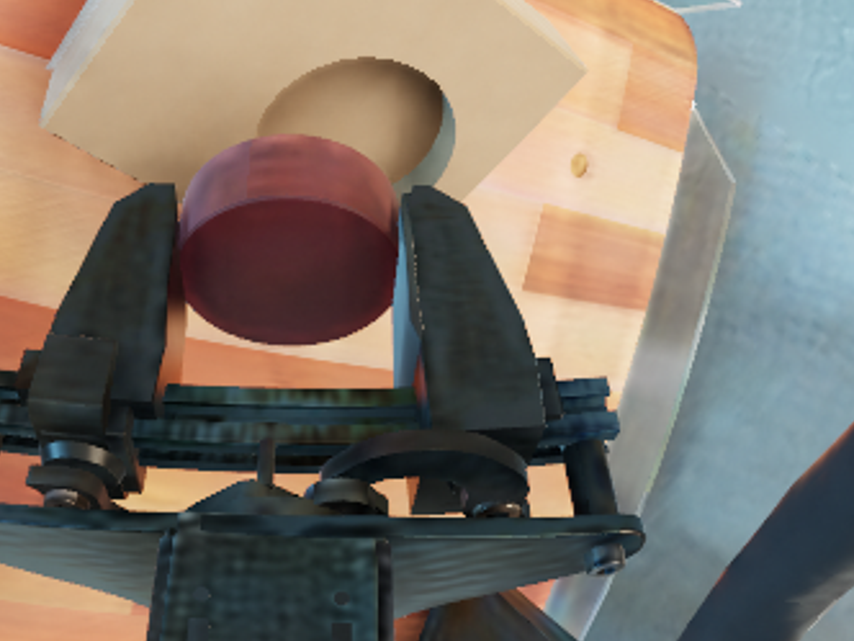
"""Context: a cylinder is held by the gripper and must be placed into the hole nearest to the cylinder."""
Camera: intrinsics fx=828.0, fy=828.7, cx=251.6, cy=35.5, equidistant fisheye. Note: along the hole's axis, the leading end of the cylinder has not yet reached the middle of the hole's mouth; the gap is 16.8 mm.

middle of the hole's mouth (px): [355, 148]
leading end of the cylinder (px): [290, 214]
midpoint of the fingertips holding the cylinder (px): [290, 232]
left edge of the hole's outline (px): [254, 171]
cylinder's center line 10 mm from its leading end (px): [289, 253]
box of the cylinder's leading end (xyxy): [183, 131, 398, 284]
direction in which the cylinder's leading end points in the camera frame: [0.05, -0.53, 0.84]
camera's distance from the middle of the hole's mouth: 17.1 cm
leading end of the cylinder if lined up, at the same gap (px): [371, 199]
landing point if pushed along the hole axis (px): [282, 162]
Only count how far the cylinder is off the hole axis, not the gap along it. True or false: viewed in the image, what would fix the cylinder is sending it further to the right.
True
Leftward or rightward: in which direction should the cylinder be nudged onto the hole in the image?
Rightward
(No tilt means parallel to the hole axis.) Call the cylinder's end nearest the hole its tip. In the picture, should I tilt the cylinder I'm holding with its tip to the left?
Yes
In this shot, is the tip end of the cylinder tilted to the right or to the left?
It's tilted to the right.
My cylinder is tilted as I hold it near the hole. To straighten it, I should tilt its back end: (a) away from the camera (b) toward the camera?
b
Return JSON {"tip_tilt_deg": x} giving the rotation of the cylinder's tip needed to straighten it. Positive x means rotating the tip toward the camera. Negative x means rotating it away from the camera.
{"tip_tilt_deg": -3}
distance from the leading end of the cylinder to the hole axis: 15.4 mm
